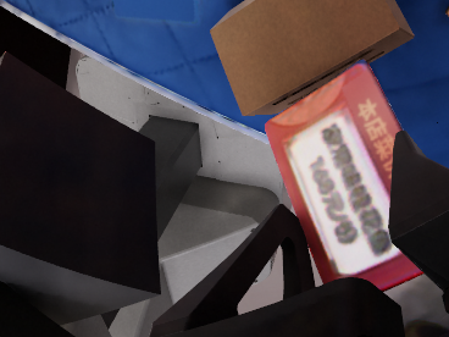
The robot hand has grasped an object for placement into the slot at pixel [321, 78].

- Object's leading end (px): (312, 92)
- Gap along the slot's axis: 8.1 mm
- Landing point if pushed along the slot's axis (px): (304, 76)
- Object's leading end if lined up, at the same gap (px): (328, 93)

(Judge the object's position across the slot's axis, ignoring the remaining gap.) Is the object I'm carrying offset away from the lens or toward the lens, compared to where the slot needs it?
It's offset toward the lens.

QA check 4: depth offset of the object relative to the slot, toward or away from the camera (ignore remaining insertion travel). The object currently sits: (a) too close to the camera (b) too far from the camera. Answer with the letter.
a

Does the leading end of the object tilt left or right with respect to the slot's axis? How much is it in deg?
Right, 1 degree

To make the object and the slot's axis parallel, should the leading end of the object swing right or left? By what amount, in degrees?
Left, 1 degree

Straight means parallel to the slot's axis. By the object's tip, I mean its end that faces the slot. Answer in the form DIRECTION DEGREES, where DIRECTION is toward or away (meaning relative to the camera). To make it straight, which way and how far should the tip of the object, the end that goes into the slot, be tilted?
toward 17

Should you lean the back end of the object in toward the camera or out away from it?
away
